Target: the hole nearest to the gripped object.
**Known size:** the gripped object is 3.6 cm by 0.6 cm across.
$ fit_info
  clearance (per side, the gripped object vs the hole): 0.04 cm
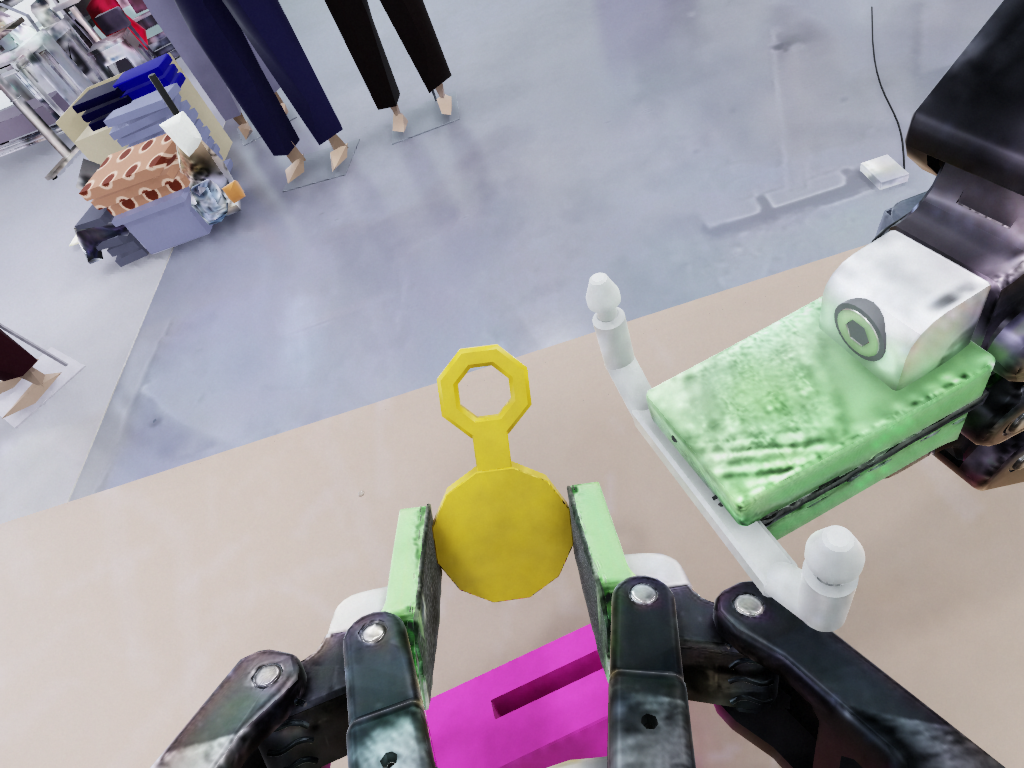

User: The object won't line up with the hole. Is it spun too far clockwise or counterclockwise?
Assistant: It's spun 7° too far clockwise.

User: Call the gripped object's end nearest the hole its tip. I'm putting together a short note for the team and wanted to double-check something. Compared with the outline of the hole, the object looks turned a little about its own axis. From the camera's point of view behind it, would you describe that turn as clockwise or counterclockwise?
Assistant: Clockwise

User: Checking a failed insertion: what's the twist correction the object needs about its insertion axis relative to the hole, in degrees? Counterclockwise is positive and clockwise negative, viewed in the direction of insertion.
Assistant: 7°

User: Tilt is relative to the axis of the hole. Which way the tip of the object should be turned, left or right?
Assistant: It should be turned to the right.

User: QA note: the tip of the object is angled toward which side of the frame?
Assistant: Left

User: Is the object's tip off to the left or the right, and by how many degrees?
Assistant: The left, 17°

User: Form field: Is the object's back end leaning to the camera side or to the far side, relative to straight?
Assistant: The back end leans 11° to the far side.

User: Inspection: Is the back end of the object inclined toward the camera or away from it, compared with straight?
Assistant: The back end is inclined 11° away from the camera.

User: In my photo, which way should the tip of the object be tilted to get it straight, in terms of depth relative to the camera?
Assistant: Away from the camera

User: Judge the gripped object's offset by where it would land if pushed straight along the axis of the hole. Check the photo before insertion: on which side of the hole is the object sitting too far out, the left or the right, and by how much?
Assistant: The right, 0.6 mm

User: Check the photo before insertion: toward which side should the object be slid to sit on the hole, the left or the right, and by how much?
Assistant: The left, 0.6 mm
